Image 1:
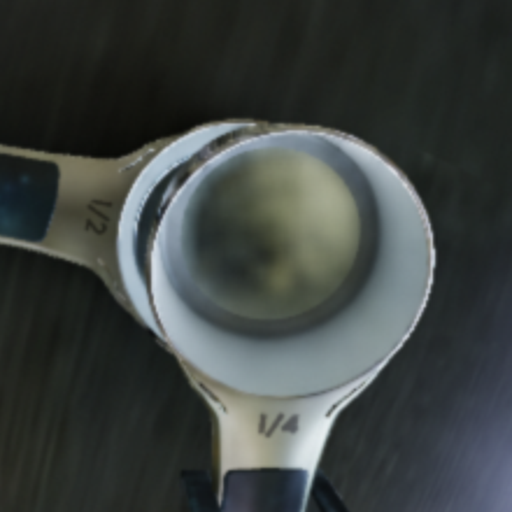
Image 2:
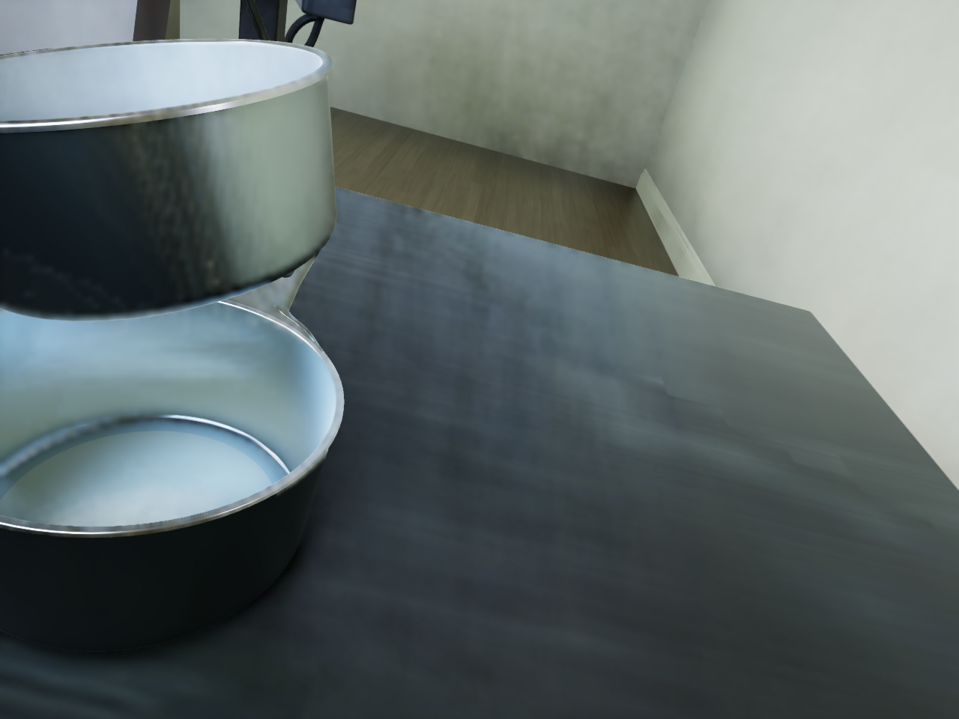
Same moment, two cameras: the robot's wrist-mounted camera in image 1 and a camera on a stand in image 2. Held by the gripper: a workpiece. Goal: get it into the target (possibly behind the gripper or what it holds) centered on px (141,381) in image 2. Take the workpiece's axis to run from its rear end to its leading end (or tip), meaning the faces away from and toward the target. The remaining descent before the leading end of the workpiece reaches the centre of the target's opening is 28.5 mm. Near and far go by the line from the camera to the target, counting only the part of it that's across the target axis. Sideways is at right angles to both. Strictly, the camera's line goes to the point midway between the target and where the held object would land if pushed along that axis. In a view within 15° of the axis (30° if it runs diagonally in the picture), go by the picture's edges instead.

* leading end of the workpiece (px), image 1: (271, 236)
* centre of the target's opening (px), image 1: (246, 248)
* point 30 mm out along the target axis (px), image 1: (267, 256)
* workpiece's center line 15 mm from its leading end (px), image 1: (285, 257)
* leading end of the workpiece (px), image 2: (169, 242)
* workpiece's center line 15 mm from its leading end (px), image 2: (141, 148)
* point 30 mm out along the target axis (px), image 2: (138, 227)
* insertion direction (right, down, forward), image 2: [-0.24, 0.83, 0.50]
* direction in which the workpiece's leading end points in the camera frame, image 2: [0.02, 0.83, 0.55]
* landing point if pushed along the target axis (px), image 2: (169, 386)
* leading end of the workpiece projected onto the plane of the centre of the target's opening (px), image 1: (250, 231)
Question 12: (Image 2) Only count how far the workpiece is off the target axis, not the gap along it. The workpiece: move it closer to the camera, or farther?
Farther
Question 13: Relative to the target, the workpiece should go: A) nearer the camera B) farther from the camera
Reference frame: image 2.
B
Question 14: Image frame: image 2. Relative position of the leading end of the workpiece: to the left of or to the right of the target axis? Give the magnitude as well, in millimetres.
4.4 mm right
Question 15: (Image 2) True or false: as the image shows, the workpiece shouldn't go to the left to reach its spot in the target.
False
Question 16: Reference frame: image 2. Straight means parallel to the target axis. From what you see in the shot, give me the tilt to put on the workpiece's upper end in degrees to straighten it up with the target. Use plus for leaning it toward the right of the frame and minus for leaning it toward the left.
15°
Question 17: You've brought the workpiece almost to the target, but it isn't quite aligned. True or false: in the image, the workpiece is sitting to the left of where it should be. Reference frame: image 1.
False
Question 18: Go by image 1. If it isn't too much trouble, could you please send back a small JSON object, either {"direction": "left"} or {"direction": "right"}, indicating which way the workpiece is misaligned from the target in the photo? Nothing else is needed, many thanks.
{"direction": "right"}
